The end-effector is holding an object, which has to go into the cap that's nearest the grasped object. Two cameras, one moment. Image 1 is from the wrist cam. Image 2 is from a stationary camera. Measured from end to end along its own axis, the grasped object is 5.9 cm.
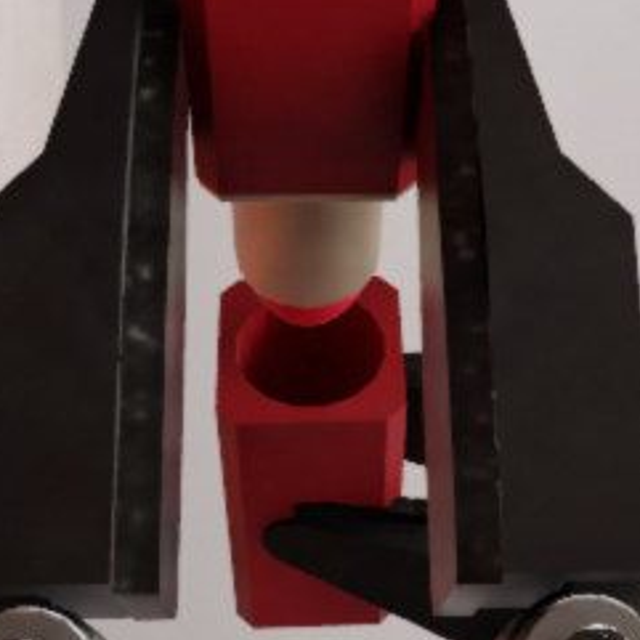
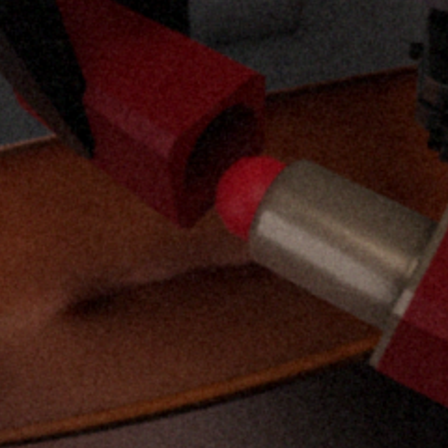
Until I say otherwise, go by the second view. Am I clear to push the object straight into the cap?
No. Tilt the object's back end 5° toward the bottom of the picture, pivoting on its leading end. Move the object 3 mm toward the top of the picture and 2 mm to the far side. Then slide it straight in.
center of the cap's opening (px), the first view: (310, 346)
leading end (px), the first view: (307, 300)
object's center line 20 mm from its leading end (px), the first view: (307, 184)
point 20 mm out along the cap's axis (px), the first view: (307, 222)
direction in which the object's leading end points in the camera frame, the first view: [-0.05, 0.62, 0.79]
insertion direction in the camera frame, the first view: [-0.03, 0.68, 0.73]
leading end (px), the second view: (225, 181)
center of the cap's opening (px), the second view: (221, 153)
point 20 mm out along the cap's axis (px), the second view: (334, 222)
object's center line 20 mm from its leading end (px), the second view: (349, 245)
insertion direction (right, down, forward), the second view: [-0.79, -0.48, 0.39]
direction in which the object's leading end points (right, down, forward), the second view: [-0.84, -0.41, 0.35]
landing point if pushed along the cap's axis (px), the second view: (205, 168)
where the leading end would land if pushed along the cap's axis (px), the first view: (308, 322)
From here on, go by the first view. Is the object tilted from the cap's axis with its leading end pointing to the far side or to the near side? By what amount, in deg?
5° to the far side
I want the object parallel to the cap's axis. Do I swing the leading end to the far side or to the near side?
near side
